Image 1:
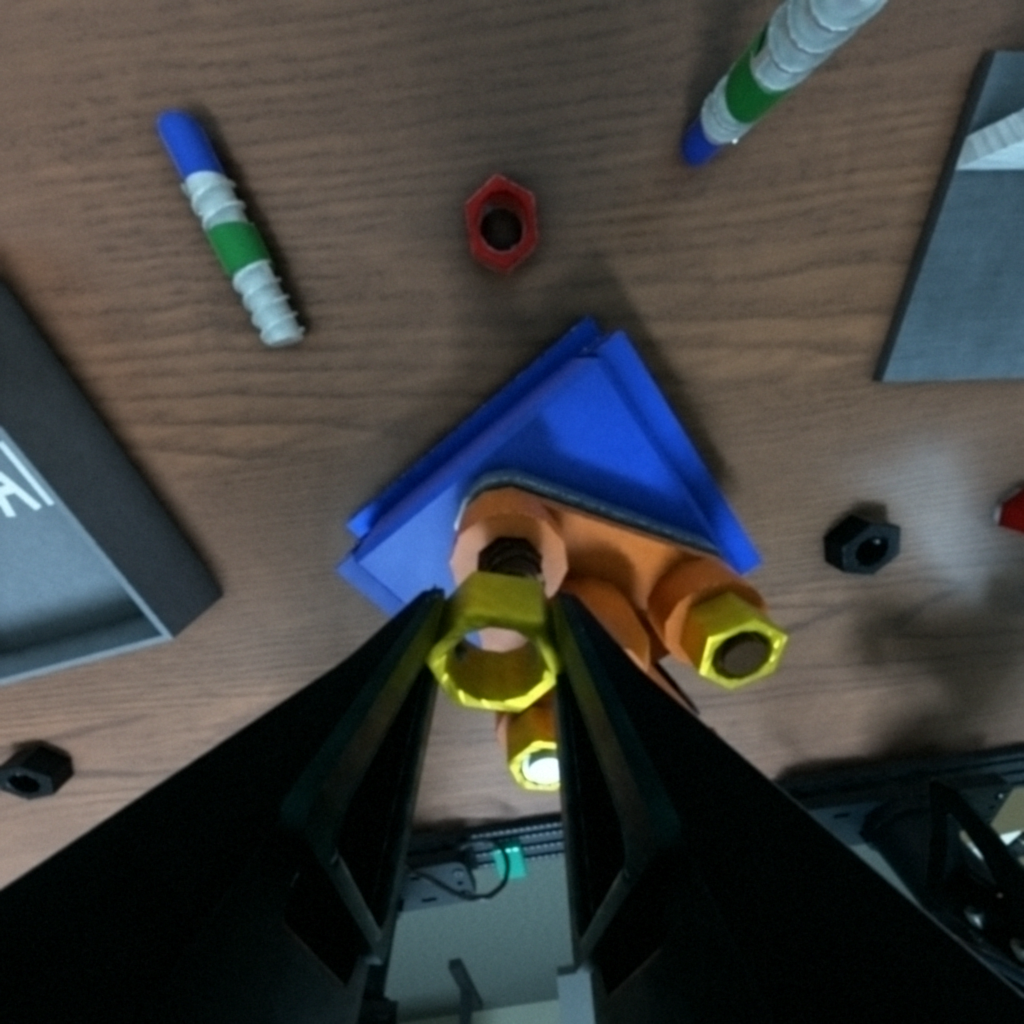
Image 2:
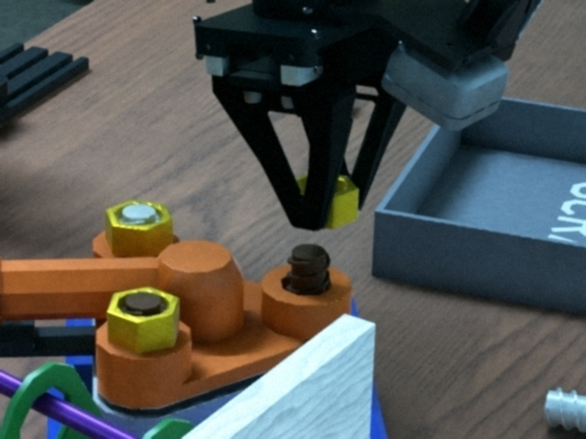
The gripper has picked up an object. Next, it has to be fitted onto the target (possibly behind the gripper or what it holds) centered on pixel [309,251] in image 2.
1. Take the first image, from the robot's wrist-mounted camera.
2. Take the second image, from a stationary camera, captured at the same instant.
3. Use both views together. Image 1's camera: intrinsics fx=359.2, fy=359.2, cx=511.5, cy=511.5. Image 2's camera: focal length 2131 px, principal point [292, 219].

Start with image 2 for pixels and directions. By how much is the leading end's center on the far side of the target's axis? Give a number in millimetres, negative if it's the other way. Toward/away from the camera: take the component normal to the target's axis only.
3
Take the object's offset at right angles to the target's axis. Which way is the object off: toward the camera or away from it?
Away from the camera, 3 mm.
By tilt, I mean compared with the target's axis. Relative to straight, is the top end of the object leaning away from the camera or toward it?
It leans 5 degrees away from the camera.
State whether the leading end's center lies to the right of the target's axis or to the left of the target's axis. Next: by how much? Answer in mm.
Right, 5 mm
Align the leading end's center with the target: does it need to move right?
No
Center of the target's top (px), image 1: [514, 591]
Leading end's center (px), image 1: [498, 619]
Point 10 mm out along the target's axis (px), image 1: [516, 611]
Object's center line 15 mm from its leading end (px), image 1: [495, 663]
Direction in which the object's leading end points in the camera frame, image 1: [0.01, -0.42, 0.91]
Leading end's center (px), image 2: [321, 216]
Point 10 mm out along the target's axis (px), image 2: [309, 231]
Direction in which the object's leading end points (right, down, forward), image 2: [-0.02, 0.93, 0.37]
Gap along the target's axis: 16 mm
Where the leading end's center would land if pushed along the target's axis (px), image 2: [320, 248]
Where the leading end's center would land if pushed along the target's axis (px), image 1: [497, 584]
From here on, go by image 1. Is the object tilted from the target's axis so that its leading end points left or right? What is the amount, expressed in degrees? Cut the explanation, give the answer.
Right, 4°
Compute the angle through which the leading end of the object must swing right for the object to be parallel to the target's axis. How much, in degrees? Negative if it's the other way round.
-4
